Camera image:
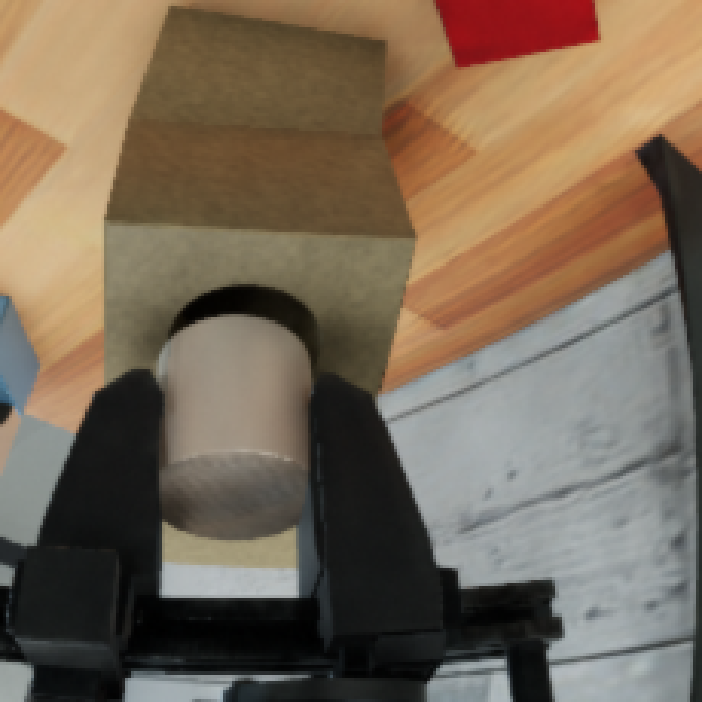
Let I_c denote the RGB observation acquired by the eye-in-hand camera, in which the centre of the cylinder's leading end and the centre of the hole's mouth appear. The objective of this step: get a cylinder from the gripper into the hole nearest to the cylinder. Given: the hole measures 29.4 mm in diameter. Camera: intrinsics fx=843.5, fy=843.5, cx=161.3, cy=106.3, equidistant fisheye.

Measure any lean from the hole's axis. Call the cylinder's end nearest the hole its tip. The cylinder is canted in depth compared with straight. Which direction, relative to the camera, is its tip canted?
Toward the camera
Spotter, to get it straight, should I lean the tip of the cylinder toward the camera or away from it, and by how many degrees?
Away from the camera, 6°
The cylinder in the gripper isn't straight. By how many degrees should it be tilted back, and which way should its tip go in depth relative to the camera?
6°, tip away from the camera
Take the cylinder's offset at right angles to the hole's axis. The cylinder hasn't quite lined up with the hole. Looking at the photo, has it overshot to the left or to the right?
It has overshot to the left.
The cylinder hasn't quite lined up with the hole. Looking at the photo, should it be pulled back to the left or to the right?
It should be pulled back to the right.
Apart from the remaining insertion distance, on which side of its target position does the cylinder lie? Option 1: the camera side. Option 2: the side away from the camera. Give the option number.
2
